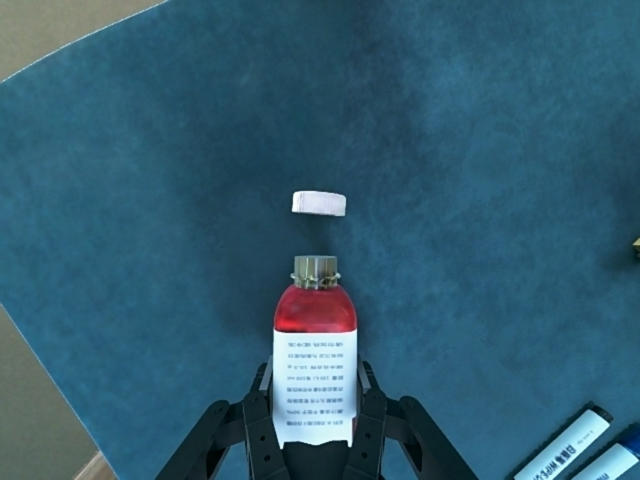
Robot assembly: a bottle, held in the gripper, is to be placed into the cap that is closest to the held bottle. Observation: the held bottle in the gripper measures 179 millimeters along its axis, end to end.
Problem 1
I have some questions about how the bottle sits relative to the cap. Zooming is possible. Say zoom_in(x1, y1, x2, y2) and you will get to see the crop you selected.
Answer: zoom_in(190, 170, 430, 410)
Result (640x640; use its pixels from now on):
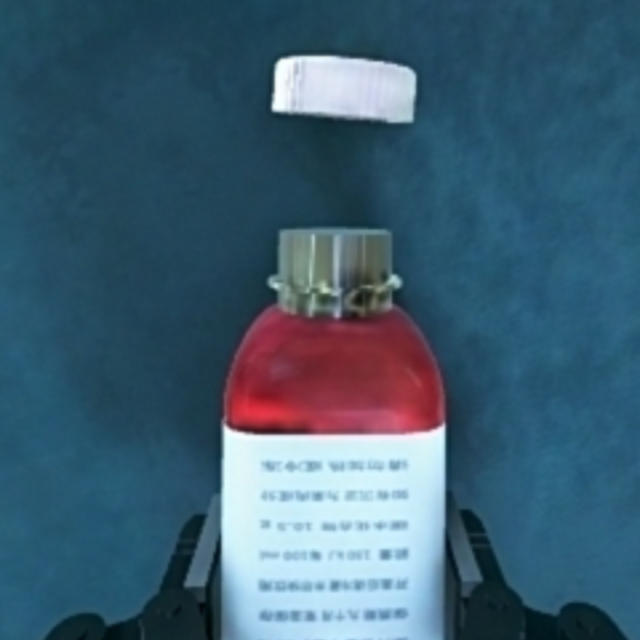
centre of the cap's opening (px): (342, 116)
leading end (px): (335, 231)
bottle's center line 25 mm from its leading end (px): (334, 316)
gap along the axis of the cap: 33.6 mm
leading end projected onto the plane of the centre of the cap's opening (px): (344, 116)

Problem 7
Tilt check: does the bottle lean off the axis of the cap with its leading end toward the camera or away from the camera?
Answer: away

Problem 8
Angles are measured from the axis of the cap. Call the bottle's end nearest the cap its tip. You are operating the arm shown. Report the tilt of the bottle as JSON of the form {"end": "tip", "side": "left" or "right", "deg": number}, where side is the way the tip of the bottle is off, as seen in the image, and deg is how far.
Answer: {"end": "tip", "side": "left", "deg": 4}
